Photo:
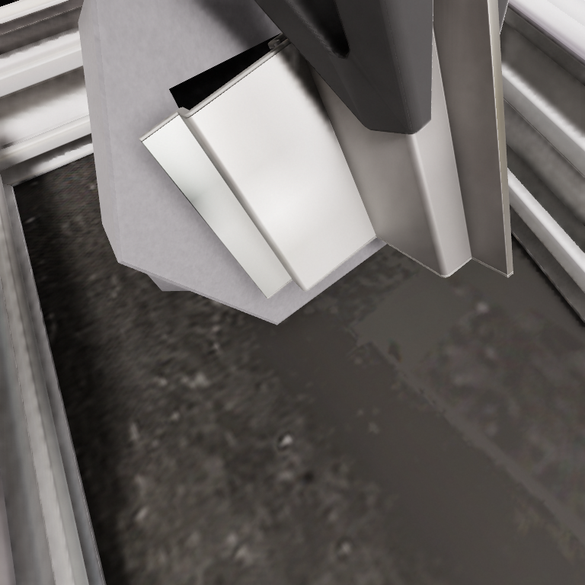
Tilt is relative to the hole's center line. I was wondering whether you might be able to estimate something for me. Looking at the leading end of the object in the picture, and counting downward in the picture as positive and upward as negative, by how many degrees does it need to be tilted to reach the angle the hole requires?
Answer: +6.2°
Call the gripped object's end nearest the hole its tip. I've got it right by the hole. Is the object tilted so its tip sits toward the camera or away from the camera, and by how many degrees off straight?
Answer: Tip away from the camera, 3.6°
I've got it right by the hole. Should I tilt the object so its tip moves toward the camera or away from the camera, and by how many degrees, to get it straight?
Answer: Tip toward the camera, 3.6°
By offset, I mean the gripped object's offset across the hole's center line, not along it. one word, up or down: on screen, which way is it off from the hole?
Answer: down
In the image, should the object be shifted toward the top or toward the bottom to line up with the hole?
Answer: Toward the top
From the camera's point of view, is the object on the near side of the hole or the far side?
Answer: The near side.
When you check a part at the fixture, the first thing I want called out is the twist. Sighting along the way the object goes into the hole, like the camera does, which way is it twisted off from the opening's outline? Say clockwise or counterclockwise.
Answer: counterclockwise
